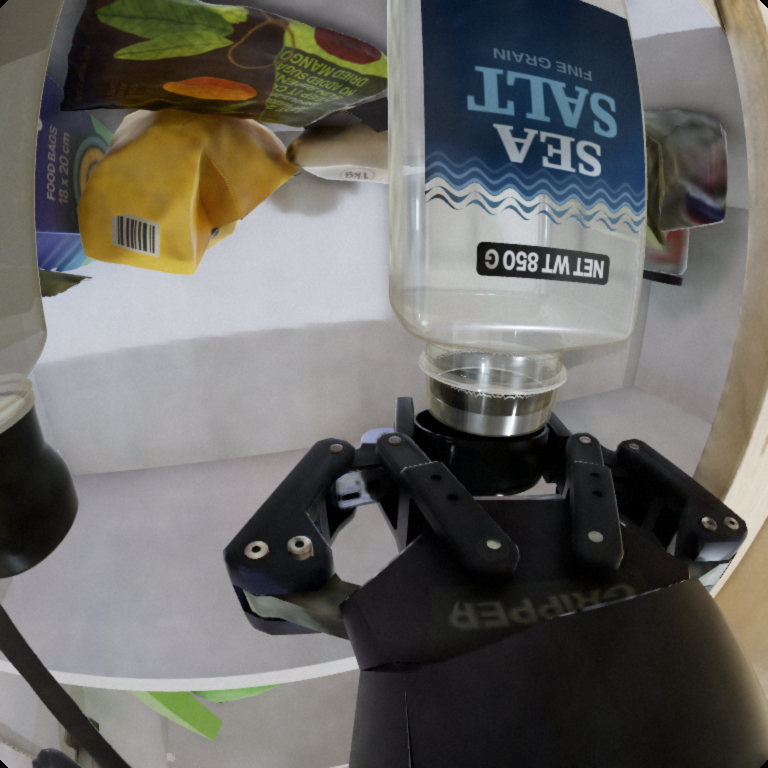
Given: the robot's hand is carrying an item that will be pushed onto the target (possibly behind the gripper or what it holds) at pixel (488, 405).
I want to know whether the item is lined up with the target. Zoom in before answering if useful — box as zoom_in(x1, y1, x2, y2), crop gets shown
zoom_in(400, 310, 630, 540)
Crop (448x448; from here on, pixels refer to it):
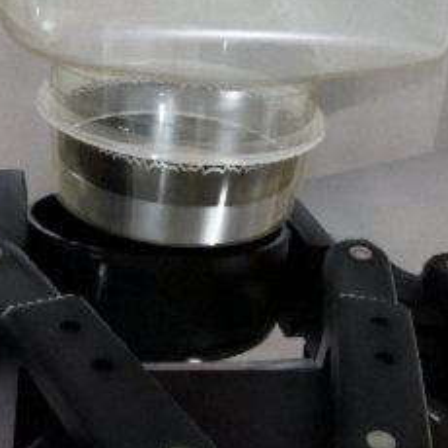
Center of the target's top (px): (172, 186)
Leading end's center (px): (157, 215)
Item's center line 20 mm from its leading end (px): (148, 305)
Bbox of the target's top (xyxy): [51, 141, 291, 248]
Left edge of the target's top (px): (52, 173)
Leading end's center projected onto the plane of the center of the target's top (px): (160, 185)
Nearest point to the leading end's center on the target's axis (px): (169, 216)
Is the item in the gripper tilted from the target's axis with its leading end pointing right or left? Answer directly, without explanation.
Left
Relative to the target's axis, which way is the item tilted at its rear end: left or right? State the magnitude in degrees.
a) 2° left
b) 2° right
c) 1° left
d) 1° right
b
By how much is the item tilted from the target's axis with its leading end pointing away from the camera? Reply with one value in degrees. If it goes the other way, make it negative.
11
